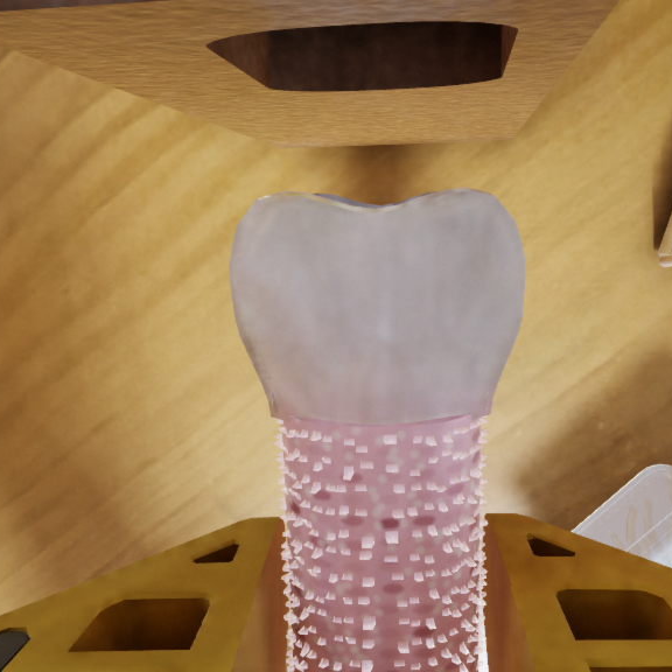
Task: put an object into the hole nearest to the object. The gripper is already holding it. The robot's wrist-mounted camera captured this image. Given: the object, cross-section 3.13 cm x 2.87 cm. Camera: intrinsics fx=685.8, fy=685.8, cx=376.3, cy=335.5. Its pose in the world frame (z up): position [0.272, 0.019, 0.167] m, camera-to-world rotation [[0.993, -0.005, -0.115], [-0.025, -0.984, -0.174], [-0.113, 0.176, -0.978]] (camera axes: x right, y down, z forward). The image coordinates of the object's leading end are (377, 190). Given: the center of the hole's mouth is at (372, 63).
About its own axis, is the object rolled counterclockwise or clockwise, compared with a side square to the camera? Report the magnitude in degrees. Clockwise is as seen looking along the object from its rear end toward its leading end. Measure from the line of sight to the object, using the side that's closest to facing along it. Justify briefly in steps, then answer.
Across its leading end, its midline runs from (274, 192) to (482, 188)
Square to the camera, that would run from (274, 192) to (481, 188)
So it's rolled about 1° counterclockwise
Final answer: 1° counterclockwise
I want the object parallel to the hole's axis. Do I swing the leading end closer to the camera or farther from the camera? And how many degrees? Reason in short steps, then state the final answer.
If it were straight, the object would be seen about 88° from end-on
It's seen about 89° from end-on
Its rear end leans 89 - 88 = 1° farther from the camera, so its leading end points closer to the camera
Final answer: 1° farther
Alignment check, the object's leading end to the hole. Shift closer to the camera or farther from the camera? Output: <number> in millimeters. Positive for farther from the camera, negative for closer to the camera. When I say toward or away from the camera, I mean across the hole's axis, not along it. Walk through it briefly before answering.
Leading end at (377, 190), hole at (372, 63)
Gap along the axis ≈ 13.6 mm
Pushed straight in, it lands at (374, 60)
Its miss has a component of 3.6 px closer to the camera
Scale that way ≈ 2.03 px/mm
Offset = 3.6 / 2.03 = 1.8 mm
Final answer: 1.8
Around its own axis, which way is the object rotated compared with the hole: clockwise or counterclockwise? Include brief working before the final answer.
Across its leading end, its midline runs from (274, 192) to (482, 188)
Matched to the hole, that would run from (276, 192) to (482, 188)
So it's rolled about 5° clockwise
Final answer: Clockwise
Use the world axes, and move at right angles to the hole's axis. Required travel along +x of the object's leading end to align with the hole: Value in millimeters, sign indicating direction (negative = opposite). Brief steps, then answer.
Move right ≈ -0.3 mm, along [0.99, 0.00, -0.11]
Move farther from the camera ≈ 1.8 mm, along [-0.11, 0.00, -0.99]
x: -0.3 × 0.99 + 1.8 × -0.11 = -0.5 mm
Final answer: -0.5
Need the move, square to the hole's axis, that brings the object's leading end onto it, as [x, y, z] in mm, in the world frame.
[-0.5, 0.0, -1.7]
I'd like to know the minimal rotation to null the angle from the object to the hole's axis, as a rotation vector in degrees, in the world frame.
[-1, 0, 1]
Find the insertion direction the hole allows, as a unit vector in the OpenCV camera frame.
[-0.03, -0.98, -0.17]
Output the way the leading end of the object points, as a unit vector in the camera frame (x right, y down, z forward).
[-0.02, -0.98, -0.20]
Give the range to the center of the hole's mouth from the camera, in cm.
8.0 cm
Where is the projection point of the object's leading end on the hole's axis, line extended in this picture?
(375, 191)
